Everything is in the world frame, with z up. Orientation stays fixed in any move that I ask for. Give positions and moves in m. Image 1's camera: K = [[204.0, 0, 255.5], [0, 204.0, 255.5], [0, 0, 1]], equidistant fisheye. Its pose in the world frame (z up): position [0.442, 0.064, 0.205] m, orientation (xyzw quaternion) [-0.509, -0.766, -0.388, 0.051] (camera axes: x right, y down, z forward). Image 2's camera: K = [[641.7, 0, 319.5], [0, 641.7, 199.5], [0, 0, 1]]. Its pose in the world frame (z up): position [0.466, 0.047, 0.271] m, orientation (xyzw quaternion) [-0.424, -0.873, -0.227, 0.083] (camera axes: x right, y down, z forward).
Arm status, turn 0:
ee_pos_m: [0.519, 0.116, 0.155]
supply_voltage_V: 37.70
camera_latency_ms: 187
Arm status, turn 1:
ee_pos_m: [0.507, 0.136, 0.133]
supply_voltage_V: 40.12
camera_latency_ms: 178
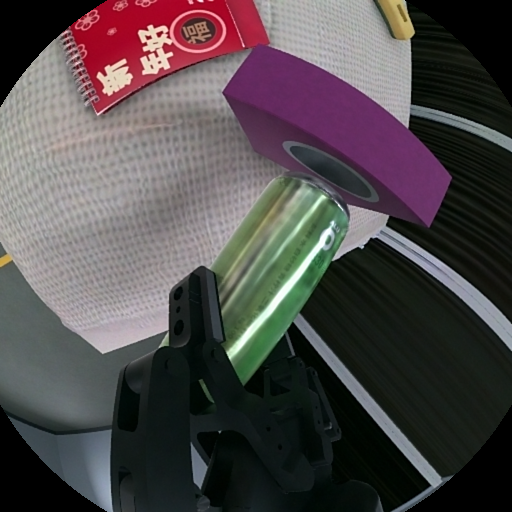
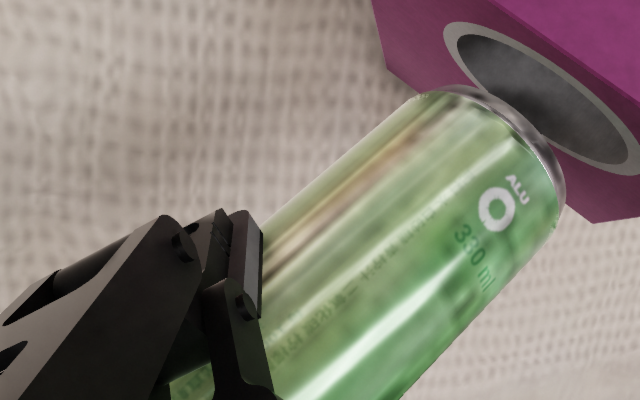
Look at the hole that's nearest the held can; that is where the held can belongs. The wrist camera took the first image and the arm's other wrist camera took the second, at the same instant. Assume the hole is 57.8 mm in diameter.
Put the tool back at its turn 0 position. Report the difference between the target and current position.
[0.012, -0.020, 0.022]

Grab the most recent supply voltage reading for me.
40.12 V

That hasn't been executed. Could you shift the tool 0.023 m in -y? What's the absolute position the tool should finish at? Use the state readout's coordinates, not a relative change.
[0.507, 0.113, 0.133]
